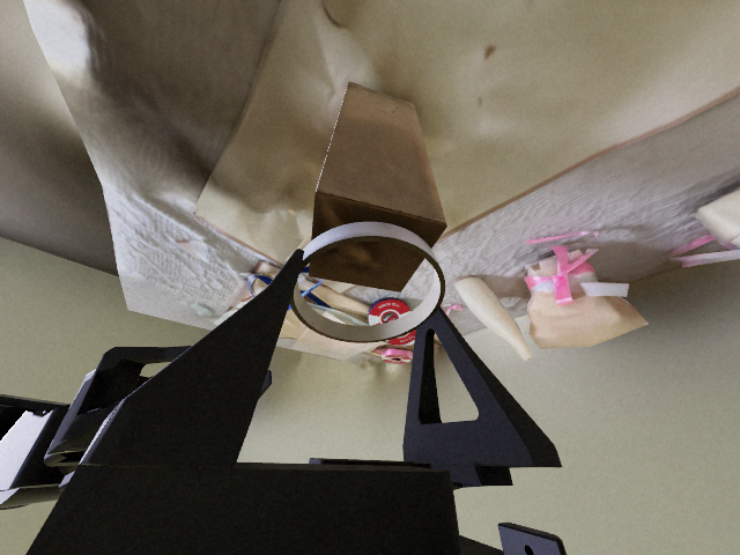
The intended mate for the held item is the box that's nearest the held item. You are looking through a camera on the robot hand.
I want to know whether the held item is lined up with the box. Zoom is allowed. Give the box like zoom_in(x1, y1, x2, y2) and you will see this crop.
zoom_in(180, 160, 460, 440)
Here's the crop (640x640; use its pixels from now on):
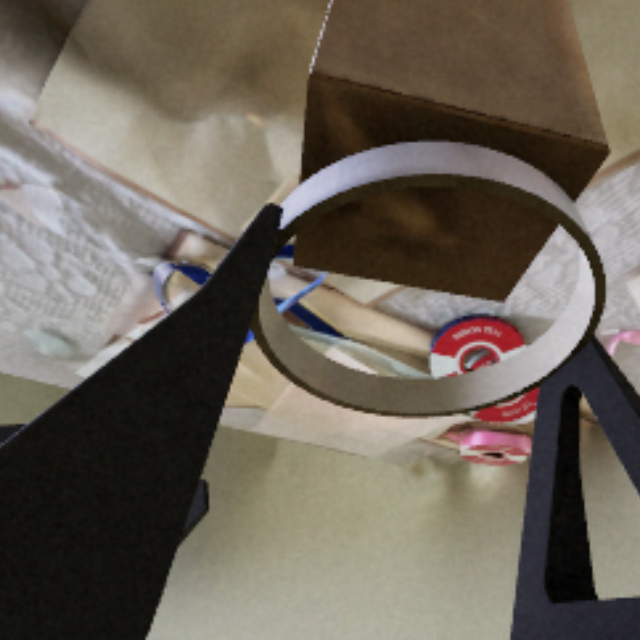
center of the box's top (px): [429, 217]
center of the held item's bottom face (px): [426, 288]
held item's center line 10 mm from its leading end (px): [429, 318]
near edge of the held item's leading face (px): [430, 141]
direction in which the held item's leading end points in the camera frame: [-0.06, -0.68, 0.73]
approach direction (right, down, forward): [0.03, -0.80, 0.60]
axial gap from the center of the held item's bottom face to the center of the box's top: 13.2 mm
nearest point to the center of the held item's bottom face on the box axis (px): [427, 260]
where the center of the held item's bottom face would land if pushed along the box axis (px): [428, 247]
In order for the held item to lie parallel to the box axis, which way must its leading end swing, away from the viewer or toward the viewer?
toward
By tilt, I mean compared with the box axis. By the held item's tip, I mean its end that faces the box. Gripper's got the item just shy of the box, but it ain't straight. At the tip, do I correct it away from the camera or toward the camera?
Toward
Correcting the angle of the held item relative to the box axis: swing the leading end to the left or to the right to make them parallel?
right
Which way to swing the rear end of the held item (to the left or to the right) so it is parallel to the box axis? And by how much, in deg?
4.6 degrees left
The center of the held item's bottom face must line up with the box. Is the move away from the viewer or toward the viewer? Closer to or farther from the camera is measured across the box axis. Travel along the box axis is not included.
toward
